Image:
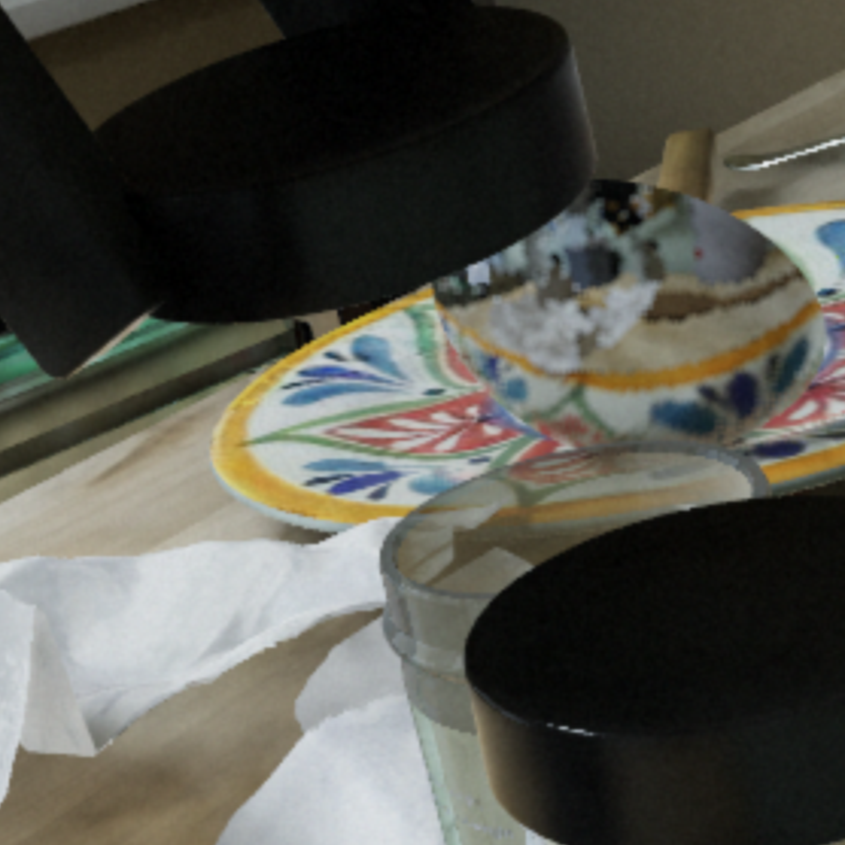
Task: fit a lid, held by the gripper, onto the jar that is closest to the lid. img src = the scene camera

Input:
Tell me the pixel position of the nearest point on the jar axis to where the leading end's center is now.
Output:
(496, 156)

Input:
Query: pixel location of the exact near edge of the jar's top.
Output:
(594, 588)

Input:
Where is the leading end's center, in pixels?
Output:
(350, 213)

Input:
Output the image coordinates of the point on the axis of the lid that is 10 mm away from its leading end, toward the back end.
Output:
(324, 120)

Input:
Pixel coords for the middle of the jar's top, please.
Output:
(570, 513)

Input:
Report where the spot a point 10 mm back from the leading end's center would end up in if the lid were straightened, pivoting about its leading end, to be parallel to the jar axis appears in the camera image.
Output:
(326, 116)

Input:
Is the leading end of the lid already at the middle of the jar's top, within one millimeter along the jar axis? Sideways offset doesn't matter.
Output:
No

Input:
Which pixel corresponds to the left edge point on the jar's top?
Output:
(375, 557)

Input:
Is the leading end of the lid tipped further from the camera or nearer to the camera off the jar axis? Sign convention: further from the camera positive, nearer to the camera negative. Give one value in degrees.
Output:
7

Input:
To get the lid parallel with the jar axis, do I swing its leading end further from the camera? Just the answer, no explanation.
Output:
No

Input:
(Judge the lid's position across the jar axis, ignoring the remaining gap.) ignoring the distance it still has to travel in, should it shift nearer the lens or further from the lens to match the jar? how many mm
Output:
further from the lens, 12 mm

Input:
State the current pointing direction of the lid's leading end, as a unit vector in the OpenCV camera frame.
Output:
[0.23, 0.82, 0.53]

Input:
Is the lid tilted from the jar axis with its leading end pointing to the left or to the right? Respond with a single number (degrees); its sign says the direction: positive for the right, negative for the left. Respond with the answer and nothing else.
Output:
1

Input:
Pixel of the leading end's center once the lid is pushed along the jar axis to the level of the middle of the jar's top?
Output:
(439, 582)

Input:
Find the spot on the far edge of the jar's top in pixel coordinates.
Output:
(550, 450)

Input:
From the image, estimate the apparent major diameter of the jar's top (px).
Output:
396

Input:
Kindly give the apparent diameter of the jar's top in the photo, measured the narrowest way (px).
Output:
141

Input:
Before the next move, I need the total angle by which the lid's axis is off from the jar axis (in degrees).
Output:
7
